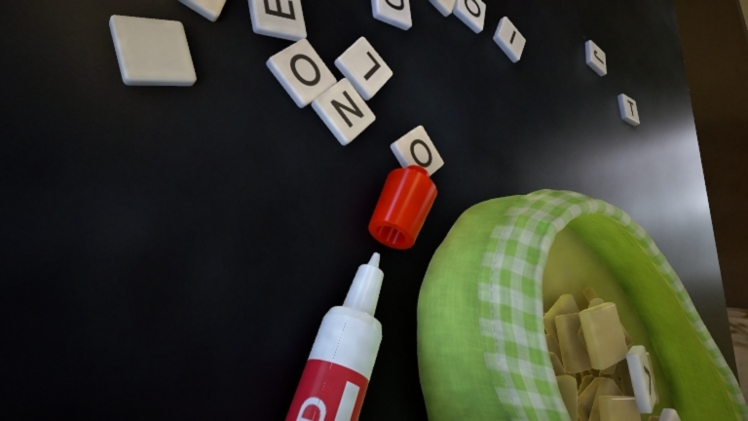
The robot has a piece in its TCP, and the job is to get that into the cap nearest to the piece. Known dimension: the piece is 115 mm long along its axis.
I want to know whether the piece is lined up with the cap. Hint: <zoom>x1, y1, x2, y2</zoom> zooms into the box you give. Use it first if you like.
<zoom>290, 180, 470, 360</zoom>
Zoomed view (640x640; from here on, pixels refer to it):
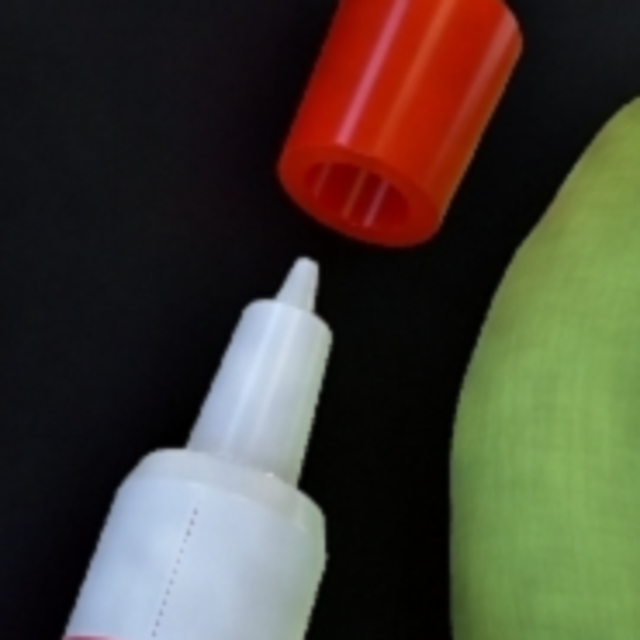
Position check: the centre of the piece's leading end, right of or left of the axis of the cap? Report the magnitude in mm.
left, 2 mm
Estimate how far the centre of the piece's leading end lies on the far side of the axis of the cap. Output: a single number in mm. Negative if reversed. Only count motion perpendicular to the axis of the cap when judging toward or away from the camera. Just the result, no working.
-2
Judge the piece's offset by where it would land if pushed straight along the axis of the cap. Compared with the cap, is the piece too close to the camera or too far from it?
Too close
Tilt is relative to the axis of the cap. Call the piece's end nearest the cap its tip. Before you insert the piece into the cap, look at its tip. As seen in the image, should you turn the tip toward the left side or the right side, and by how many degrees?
The right side, 5 degrees
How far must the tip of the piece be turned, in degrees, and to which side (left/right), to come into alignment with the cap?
5 degrees, right
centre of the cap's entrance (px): x=357, y=197
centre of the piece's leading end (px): x=308, y=262
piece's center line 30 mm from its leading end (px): x=202, y=583
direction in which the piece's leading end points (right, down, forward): [0.29, -0.80, 0.52]
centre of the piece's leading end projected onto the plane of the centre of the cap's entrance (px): x=343, y=182
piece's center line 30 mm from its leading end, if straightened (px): x=173, y=571
